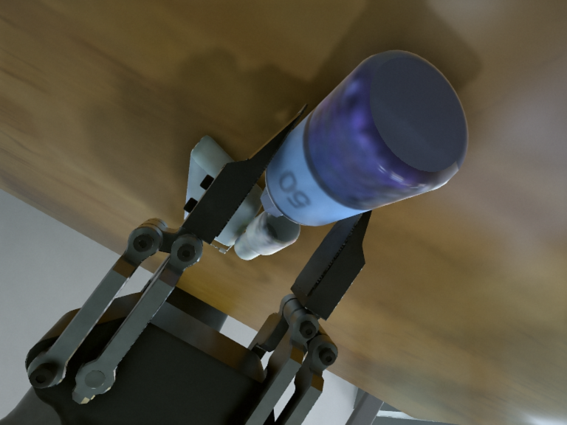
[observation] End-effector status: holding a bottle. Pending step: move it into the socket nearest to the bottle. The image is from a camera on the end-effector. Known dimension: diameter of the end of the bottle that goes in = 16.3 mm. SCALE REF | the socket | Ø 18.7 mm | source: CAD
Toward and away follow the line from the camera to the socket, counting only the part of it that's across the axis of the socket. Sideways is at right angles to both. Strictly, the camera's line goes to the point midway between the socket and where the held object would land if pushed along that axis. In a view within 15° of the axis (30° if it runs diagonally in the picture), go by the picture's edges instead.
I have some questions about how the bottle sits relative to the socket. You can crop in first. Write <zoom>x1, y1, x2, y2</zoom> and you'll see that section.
<zoom>240, 90, 410, 260</zoom>
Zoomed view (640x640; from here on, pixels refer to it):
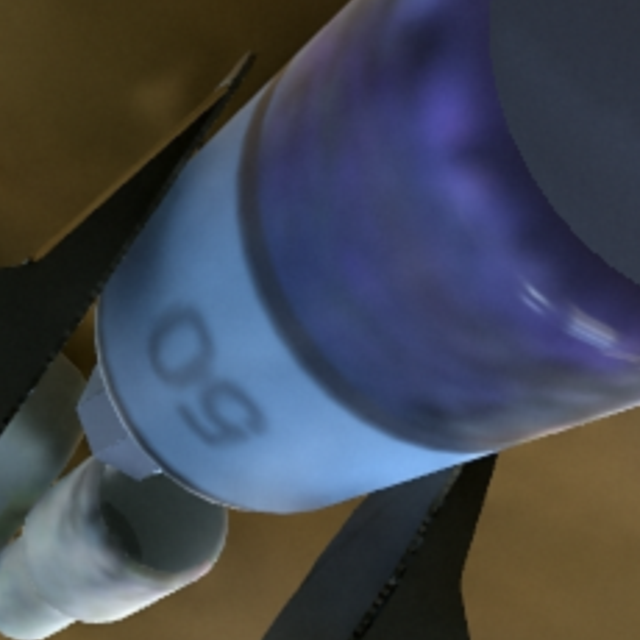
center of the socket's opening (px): (162, 504)
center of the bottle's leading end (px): (138, 415)
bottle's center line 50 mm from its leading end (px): (326, 301)
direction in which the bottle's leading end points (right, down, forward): [-0.39, 0.19, 0.90]
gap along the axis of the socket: 4.9 mm
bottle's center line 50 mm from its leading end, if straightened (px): (364, 237)
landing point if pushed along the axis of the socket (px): (122, 428)
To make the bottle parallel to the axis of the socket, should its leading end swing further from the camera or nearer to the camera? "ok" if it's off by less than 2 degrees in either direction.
nearer
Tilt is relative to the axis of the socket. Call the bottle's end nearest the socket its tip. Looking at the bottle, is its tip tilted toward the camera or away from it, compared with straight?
away
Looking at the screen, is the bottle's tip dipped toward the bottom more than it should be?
No
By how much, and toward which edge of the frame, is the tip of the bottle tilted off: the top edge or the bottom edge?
4° toward the top edge
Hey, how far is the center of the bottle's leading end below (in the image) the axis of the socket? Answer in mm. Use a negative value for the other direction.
-11.6
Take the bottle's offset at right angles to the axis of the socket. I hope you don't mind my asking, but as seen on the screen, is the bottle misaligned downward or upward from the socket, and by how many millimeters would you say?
Upward, 11.6 mm
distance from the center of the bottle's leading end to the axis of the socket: 11.8 mm
